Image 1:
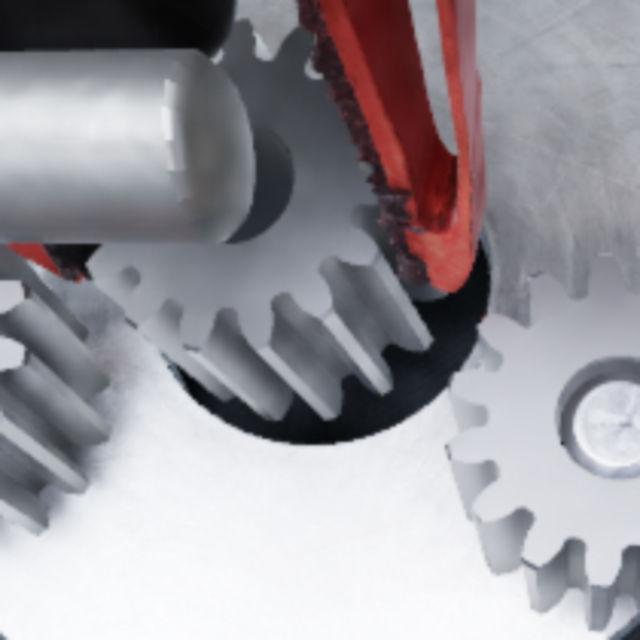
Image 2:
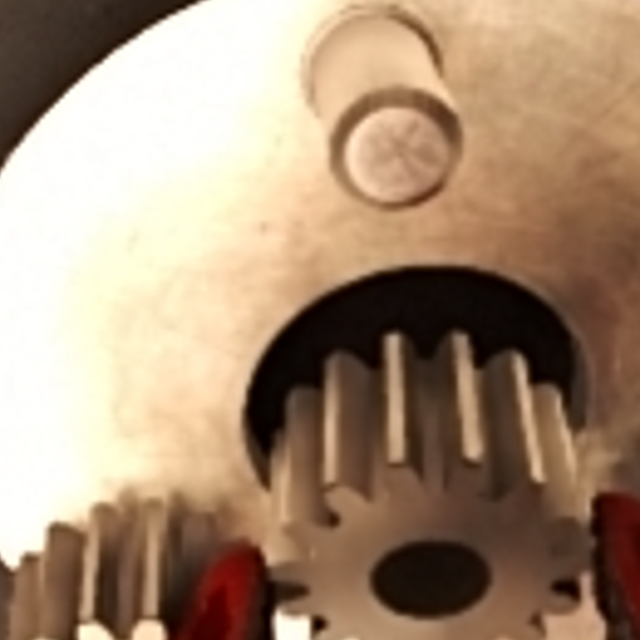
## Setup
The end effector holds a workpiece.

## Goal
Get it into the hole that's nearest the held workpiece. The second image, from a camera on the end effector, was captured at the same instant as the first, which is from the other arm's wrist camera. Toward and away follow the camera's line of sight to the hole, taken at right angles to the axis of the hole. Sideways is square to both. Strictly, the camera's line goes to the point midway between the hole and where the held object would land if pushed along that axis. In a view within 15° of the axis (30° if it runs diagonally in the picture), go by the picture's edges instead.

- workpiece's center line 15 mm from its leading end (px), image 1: (267, 226)
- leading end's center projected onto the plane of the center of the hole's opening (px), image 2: (418, 429)
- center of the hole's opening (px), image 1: (318, 279)
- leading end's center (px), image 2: (422, 446)
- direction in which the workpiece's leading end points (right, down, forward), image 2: [-0.02, -0.58, 0.82]
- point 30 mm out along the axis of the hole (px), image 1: (262, 152)
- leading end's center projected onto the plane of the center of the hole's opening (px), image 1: (314, 293)
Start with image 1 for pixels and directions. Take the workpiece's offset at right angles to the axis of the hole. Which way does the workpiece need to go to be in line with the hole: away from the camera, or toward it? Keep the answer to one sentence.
It needs to go away from the camera.
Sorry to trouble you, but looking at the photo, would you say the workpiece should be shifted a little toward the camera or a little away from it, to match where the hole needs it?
away
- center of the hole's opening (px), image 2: (419, 417)
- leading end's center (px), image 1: (307, 279)
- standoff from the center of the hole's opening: 4.0 mm
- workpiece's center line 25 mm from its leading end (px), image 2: (430, 577)
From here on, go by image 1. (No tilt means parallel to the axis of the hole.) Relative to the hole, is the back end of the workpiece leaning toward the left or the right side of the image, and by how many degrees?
Toward the left side, 7.4 degrees
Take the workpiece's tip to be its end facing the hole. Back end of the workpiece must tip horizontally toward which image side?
Right
